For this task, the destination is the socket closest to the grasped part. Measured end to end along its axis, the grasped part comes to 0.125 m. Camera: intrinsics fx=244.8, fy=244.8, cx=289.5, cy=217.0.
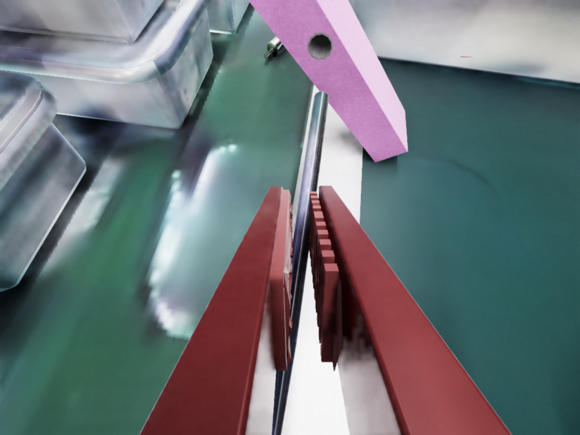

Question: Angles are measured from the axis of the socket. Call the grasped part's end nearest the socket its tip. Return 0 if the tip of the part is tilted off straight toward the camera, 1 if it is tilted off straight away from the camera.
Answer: 0

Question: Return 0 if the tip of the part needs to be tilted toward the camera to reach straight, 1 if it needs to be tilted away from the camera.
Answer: 1

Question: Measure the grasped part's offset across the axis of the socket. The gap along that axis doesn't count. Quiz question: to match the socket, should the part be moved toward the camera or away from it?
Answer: Toward it

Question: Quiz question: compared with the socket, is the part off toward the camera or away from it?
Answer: Away from it

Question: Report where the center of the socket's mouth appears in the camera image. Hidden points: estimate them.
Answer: (320, 46)

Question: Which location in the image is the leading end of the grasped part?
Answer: (321, 94)

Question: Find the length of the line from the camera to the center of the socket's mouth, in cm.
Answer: 12.3 cm

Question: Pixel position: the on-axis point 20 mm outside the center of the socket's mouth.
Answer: (315, 79)

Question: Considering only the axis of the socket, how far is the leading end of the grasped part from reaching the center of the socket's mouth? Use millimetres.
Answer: 23 mm

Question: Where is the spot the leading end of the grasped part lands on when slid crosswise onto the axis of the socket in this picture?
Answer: (314, 85)

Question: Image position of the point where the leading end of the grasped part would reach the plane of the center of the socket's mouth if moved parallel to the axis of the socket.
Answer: (326, 56)
